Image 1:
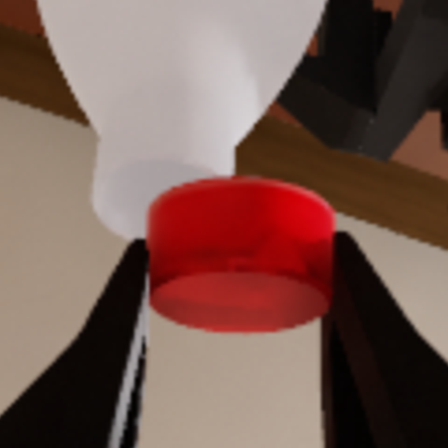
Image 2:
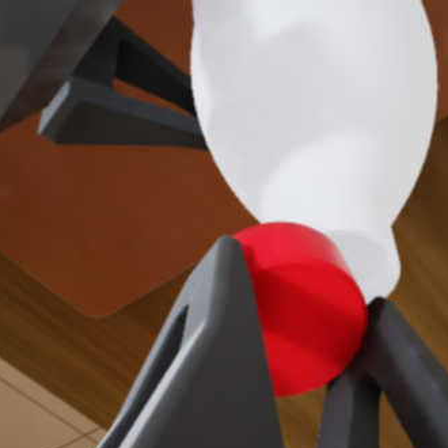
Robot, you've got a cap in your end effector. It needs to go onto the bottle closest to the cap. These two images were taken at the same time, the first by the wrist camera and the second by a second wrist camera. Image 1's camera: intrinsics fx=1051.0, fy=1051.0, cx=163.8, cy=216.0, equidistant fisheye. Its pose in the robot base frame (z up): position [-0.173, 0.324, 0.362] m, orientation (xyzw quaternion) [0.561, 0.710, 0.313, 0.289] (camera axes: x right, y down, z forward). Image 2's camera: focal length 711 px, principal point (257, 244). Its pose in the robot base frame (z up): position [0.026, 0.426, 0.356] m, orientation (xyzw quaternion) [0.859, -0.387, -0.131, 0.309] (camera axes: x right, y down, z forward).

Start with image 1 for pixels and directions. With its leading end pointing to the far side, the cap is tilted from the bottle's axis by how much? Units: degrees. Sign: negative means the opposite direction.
-15
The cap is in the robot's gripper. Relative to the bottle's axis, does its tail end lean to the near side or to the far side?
far side
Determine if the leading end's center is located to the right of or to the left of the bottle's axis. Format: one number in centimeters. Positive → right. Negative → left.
+1.4
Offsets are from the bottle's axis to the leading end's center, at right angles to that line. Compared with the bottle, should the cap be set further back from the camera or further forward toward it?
Further back
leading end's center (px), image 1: (240, 217)
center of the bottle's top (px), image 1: (161, 203)
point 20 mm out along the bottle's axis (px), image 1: (154, 296)
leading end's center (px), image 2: (274, 291)
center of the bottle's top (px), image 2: (341, 274)
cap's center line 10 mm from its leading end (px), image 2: (283, 317)
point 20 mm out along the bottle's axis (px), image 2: (352, 344)
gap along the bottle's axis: 0.7 cm
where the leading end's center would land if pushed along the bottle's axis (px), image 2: (273, 268)
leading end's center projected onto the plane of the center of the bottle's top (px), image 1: (241, 185)
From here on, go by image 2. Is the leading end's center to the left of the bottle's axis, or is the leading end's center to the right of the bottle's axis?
left
